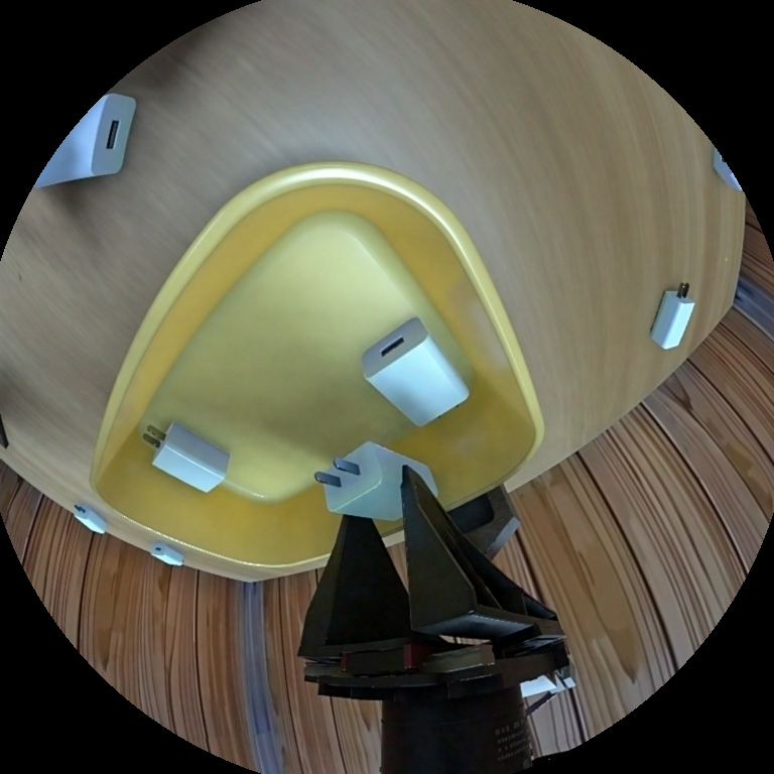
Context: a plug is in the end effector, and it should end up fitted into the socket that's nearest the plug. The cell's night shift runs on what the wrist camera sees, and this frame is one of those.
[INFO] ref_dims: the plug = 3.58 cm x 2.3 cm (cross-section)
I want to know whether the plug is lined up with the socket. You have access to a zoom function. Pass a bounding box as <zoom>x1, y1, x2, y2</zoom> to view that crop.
<zoom>320, 360, 600, 640</zoom>
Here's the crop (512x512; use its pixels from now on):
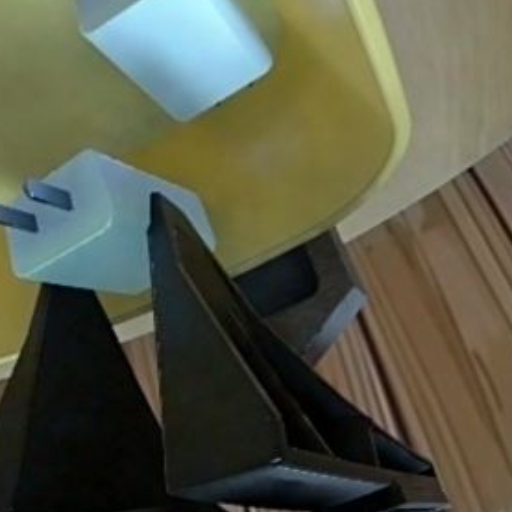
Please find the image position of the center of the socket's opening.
(259, 281)
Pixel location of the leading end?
(161, 244)
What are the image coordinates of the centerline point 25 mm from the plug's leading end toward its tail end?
(110, 231)
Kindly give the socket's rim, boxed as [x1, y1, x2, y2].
[200, 223, 323, 337]
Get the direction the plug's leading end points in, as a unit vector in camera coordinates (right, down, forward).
[0.62, 0.42, 0.66]
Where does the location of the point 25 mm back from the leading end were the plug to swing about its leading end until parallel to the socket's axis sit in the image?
(115, 219)
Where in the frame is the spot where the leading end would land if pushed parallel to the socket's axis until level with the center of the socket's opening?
(221, 274)
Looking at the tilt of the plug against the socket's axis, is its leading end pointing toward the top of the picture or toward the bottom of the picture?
up
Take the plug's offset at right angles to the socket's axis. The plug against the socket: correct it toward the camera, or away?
toward the camera
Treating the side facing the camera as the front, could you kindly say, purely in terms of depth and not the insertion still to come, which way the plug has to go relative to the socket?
Toward the front
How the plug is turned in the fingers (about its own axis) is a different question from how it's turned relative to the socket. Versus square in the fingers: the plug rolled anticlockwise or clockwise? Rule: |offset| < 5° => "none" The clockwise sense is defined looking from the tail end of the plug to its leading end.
none
